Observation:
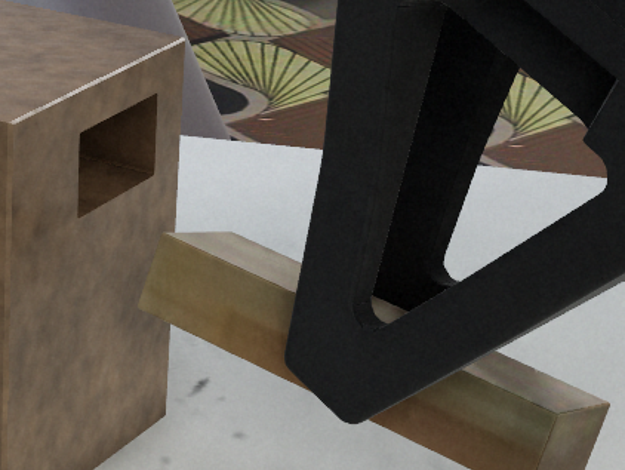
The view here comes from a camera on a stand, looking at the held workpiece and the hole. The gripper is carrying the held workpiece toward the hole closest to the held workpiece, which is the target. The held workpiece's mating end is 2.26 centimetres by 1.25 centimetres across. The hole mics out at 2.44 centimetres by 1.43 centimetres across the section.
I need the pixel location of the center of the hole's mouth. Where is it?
[118, 154]

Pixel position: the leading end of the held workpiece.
[184, 268]

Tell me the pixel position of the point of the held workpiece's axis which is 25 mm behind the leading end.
[319, 331]

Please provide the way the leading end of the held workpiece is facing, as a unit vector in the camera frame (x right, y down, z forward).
[-0.78, -0.39, 0.49]

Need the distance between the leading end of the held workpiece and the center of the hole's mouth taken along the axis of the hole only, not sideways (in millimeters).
16.5

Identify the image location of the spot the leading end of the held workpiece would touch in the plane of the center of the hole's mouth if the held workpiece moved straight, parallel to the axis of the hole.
[93, 244]

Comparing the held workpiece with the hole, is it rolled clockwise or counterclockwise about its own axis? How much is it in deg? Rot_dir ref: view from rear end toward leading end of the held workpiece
17.0° clockwise

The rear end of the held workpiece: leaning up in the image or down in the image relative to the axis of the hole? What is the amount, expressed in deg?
9.1° down

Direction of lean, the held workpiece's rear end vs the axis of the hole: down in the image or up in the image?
Down

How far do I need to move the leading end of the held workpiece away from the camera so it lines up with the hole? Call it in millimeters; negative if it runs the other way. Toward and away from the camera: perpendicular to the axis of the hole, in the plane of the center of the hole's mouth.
+0.7

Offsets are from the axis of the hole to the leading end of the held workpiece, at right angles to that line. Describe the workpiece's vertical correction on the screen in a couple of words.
Move it up

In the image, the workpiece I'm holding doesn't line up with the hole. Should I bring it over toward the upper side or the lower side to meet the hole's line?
upper

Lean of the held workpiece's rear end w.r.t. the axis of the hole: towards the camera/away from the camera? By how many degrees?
1.7° towards

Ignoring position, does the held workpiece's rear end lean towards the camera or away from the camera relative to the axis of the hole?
Towards

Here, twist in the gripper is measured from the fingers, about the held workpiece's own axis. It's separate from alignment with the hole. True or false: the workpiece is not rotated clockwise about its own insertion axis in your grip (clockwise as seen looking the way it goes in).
False
